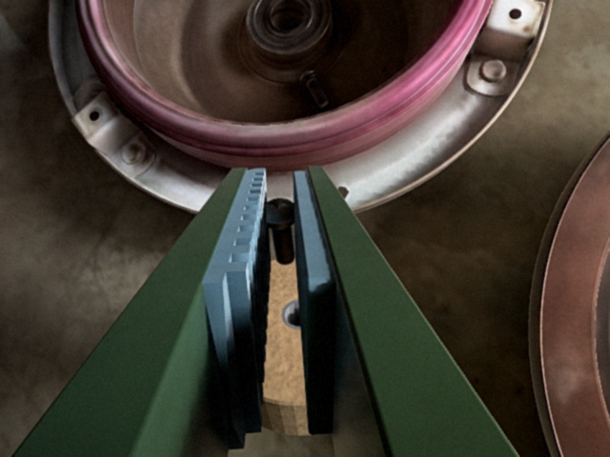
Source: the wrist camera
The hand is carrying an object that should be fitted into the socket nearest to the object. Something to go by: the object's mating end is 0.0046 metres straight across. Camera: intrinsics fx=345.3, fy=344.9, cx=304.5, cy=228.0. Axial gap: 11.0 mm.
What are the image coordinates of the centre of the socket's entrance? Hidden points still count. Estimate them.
(300, 313)
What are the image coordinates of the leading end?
(285, 259)
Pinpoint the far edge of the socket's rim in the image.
(299, 301)
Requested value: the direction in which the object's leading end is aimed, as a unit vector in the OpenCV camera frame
[0.08, 0.80, 0.60]
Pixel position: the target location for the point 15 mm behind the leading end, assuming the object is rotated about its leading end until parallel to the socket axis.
(279, 207)
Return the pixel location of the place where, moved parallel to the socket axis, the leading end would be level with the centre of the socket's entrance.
(289, 290)
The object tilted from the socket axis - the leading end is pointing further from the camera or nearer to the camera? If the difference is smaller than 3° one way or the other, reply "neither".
neither
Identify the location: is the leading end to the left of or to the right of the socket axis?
left
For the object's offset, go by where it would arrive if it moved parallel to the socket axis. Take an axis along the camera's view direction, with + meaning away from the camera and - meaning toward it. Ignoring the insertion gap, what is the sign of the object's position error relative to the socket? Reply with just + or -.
+
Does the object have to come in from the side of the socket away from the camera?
Yes
